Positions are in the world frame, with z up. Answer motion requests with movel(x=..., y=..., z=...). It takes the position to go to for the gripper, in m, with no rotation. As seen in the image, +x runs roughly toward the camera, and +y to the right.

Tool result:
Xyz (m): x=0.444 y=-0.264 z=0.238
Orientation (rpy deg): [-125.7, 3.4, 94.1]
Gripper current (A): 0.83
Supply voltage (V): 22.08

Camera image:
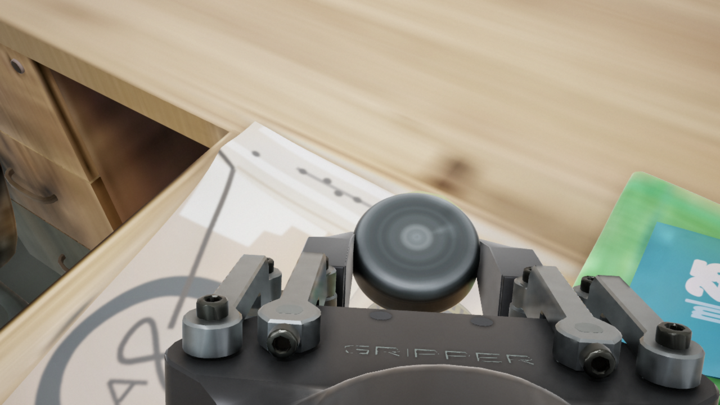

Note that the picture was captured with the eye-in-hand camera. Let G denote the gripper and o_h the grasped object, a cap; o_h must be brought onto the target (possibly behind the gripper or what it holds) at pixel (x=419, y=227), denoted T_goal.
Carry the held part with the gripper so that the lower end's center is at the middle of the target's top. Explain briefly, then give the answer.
Now at x=0.444 y=-0.264 z=0.238
Move by x=-0.022 y=0.000 z=-0.009
x: 0.444 - 0.022 = 0.422
y: -0.264 + 0.000 = -0.264
z: 0.238 - 0.009 = 0.229
Answer: movel(x=0.422, y=-0.264, z=0.229)
